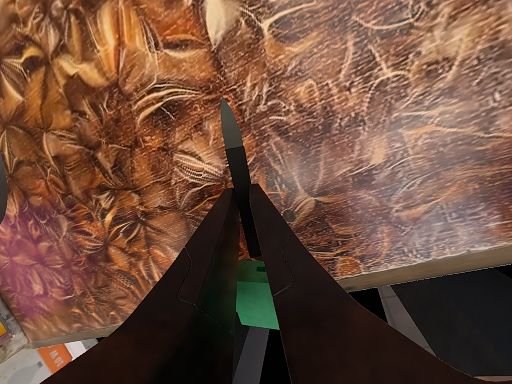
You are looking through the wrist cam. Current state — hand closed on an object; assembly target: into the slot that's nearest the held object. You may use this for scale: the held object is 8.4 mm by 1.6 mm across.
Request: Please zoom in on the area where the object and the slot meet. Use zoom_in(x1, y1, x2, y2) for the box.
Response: zoom_in(210, 200, 310, 300)
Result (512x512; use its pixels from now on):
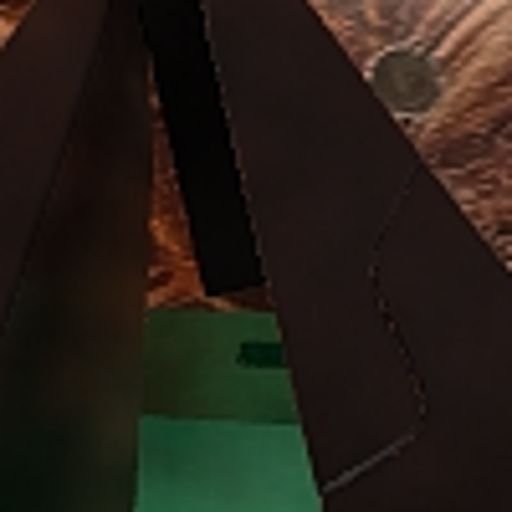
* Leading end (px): (242, 287)
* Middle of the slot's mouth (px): (282, 354)
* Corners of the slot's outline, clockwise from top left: (241, 340), (331, 343), (326, 369), (234, 365)
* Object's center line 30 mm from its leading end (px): (192, 44)
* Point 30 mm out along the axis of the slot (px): (230, 130)
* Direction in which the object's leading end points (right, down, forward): [0.16, 0.91, 0.38]
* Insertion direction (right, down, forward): [0.19, 0.91, 0.37]
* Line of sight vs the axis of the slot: 45 degrees

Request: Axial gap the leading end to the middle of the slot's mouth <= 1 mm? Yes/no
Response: No
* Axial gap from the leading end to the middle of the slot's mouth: 10.2 mm
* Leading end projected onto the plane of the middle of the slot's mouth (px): (259, 357)
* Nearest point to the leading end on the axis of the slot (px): (266, 284)

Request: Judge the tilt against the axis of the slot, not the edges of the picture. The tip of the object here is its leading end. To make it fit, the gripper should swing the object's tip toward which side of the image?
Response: Right

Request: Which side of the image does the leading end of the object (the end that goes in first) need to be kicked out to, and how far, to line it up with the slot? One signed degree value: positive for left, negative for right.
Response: -2°

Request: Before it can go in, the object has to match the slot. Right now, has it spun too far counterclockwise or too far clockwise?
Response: counterclockwise

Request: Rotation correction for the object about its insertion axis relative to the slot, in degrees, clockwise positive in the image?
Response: +21
